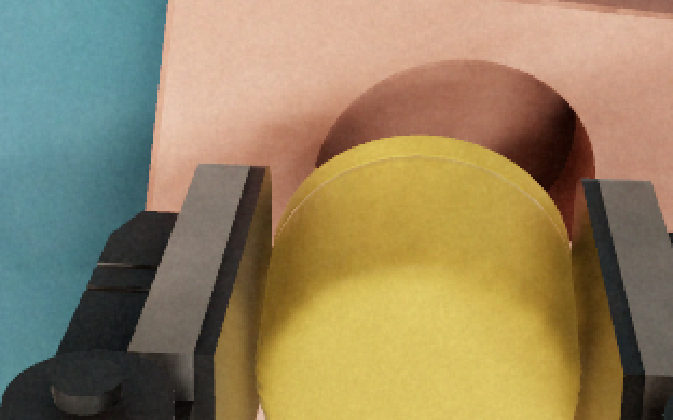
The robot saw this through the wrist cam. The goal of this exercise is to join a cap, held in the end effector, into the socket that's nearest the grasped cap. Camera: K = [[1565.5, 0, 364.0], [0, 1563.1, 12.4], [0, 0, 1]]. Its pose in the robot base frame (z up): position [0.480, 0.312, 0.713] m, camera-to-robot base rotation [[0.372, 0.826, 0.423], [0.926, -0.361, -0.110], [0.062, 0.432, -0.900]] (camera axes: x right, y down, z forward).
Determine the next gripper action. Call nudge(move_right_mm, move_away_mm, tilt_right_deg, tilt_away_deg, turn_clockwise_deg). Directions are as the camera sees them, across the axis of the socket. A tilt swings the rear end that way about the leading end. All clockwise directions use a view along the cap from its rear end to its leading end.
nudge(5.1, 1.4, 7, 1, 0)
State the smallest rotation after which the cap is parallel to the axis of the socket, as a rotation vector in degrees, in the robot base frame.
[-6, 2, 0]
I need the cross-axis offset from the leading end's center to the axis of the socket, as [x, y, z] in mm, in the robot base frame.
[2.4, 4.7, 0.0]
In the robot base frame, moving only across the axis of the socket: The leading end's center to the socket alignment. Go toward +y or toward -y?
+y
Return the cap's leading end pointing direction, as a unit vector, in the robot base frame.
[0.04, 0.11, -0.99]
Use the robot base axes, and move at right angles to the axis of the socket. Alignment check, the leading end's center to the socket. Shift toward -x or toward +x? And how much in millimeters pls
+x, 2.4 mm
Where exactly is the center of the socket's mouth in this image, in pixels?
[454, 185]
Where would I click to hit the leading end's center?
[421, 264]
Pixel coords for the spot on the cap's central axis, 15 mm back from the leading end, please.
[417, 357]
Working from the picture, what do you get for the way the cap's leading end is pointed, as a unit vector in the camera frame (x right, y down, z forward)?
[0.05, -0.43, 0.90]
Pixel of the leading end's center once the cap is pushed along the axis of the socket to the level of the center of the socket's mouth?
[408, 183]
